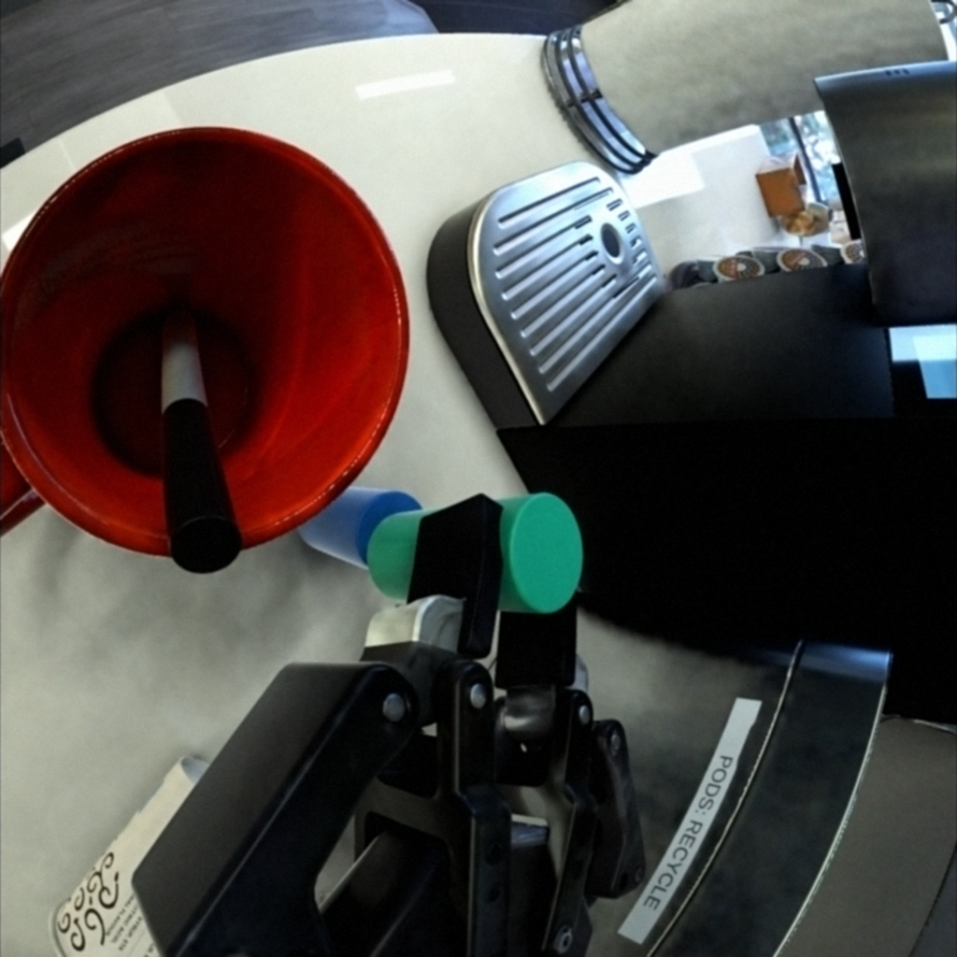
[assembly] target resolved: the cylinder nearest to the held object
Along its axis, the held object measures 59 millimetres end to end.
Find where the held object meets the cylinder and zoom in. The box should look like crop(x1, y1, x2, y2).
crop(300, 350, 680, 730)
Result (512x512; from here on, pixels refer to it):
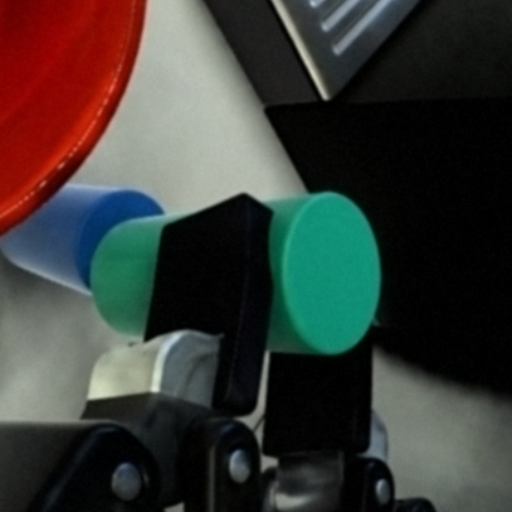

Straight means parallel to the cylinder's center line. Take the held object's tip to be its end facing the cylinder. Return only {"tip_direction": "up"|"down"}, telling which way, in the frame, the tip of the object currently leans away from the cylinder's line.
{"tip_direction": "down"}

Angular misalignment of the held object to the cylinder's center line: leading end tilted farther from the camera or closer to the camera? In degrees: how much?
1 degree closer

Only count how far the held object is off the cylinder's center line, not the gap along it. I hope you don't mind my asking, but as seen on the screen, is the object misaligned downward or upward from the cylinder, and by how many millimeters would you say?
Downward, 6.8 mm

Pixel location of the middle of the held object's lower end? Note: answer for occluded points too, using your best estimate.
(140, 279)

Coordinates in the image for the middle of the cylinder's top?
(127, 247)

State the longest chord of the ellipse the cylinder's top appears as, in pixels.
114

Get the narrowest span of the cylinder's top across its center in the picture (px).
96

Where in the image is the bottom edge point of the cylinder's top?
(112, 303)

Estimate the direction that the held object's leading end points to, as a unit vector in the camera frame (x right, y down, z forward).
[-0.71, 0.13, 0.69]

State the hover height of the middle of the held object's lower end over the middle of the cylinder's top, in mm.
9.5

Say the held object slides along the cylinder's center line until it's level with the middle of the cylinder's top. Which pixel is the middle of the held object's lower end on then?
(120, 273)
